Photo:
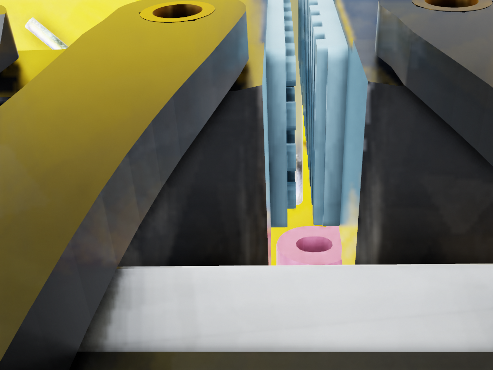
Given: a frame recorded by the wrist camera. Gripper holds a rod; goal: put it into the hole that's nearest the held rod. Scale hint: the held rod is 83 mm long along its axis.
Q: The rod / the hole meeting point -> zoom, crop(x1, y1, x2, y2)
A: crop(190, 10, 460, 280)
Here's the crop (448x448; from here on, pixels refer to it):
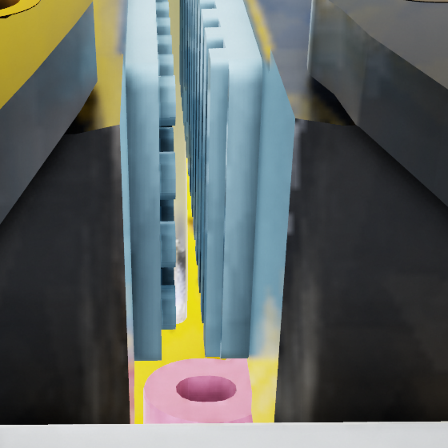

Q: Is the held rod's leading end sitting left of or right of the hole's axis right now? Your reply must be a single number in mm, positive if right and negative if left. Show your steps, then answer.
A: Leading end at (175, 318), hole at (206, 388)
Gap along the axis ≈ 13.5 mm
Pushed straight in, it lands at (174, 399)
Its miss has a component of 31.9 px left
Scale that way ≈ 6.65 px/mm
Offset = 31.9 / 6.65 = 4.8 mm
Answer: -4.8

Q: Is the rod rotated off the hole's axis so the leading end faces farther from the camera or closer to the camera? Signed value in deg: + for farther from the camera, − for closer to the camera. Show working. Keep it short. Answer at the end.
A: If it were straight, the rod would be seen about 63° from end-on
It's seen about 56° from end-on
Its back end leans 63 - 56 = 7° closer to the camera, so its leading end points farther from the camera
Answer: 7

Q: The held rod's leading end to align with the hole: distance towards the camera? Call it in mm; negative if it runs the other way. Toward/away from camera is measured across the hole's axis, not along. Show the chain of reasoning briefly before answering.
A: Leading end at (175, 318), hole at (206, 388)
Gap along the axis ≈ 13.5 mm
Pushed straight in, it lands at (174, 399)
Its miss has a component of 11.5 px closer to the camera
Scale that way ≈ 3.46 px/mm
Offset = 11.5 / 3.46 = 3.3 mm
Answer: -3.3

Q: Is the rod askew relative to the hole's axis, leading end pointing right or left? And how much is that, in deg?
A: 0°

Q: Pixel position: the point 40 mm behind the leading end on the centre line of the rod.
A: (178, 45)

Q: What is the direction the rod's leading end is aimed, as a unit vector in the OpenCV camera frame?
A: [0.04, 0.84, 0.54]
